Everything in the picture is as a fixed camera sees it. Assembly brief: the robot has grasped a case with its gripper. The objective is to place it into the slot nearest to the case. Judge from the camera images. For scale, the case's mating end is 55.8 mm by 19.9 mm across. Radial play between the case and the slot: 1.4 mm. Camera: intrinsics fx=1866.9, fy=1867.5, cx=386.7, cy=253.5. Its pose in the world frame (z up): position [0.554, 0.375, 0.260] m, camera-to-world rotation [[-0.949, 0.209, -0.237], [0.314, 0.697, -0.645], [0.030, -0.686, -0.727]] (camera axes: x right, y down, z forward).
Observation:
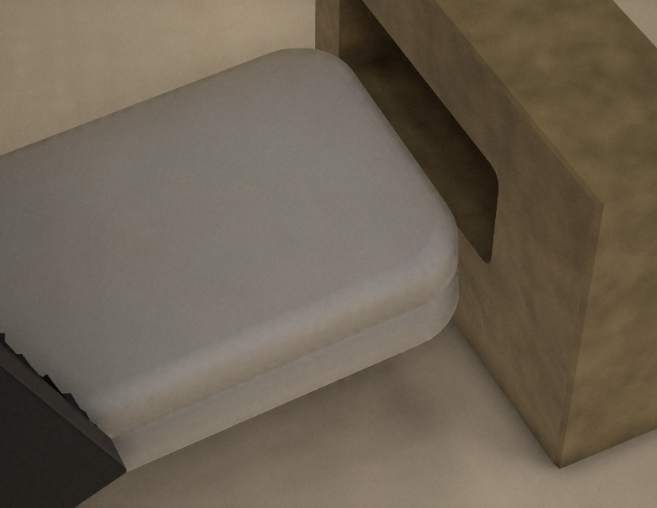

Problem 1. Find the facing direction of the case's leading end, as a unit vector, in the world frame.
[-0.98, -0.15, 0.10]
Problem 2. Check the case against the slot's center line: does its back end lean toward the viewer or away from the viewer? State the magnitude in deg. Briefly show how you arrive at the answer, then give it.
Leading end at (402, 169)
50 mm back along its center line: (123, 283)
If it were straight, that would be at (121, 265)
The difference has a component of 5.2 px away from the viewer
At about 1.31 px/mm, that's 5.2 / 1.31 = 4.0 mm
Its back end leans asin(4.0 / 50) = 5° that way, so its leading end points toward the viewer
Final answer: 5 degrees away
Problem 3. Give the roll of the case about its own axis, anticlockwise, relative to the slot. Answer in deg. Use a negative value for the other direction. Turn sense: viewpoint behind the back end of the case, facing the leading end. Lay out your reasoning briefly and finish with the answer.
Across its leading end, its midline runs from (343, 84) to (466, 262)
Matched to the slot, that would run from (343, 87) to (466, 259)
So it's rolled about 2° clockwise
Final answer: -2
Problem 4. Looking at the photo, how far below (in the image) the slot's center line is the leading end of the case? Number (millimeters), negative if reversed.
+8.0
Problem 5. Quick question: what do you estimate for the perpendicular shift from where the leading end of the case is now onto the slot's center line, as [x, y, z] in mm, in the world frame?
[2.8, -17.3, -7.1]
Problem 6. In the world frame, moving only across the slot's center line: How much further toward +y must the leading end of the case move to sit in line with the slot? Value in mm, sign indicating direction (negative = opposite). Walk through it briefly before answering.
Move toward the bottom of the picture ≈ -8.0 mm, along [-0.12, 0.73, -0.68]
Move away from the viewer ≈ 17.1 mm, along [0.11, -0.67, -0.73]
y: -8.0 × 0.73 + 17.1 × -0.67 = -17.3 mm
Final answer: -17.3
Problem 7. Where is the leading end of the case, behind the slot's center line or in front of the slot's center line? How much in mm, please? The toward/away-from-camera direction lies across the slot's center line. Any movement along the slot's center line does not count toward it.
17.1 mm in front
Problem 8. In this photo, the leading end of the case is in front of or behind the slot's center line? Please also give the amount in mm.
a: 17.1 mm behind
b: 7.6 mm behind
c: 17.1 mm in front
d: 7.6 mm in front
c
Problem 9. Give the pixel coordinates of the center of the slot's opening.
(413, 116)
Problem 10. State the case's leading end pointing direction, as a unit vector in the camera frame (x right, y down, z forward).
[0.89, -0.37, 0.26]
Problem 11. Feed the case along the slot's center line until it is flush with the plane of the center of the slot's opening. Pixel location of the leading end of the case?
(463, 149)
